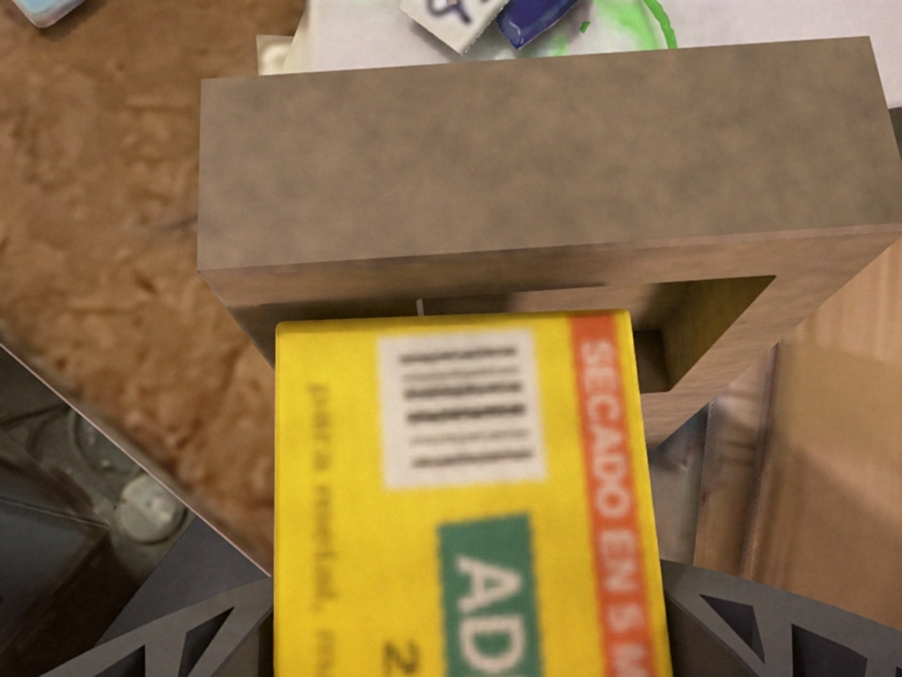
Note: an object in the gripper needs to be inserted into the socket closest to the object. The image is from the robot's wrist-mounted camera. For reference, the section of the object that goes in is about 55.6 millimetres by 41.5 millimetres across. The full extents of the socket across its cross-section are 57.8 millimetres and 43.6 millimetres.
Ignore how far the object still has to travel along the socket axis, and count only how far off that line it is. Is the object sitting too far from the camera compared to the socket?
No
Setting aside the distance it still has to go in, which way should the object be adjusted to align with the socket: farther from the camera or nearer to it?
Farther
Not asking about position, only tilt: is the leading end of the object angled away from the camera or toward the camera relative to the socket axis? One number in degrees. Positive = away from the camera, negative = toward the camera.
0
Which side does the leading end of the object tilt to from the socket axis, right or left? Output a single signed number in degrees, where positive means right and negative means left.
0
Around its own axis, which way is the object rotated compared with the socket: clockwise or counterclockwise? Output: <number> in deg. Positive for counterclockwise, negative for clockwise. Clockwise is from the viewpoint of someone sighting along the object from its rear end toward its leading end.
-1
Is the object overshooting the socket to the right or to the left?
left
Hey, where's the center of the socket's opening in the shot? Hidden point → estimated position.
[569, 355]
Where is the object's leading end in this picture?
[451, 370]
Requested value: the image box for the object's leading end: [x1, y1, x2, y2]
[274, 296, 626, 420]
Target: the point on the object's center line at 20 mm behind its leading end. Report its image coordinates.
[461, 508]
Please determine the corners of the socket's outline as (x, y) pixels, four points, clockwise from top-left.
[415, 299], [778, 274], [669, 392], [431, 408]
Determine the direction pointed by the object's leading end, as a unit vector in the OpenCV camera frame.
[-0.07, -0.95, 0.30]
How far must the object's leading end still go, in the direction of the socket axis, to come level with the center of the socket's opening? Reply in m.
0.0021 m
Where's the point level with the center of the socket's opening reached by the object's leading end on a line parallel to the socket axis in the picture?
[450, 357]
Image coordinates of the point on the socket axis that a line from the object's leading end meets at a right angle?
[570, 368]
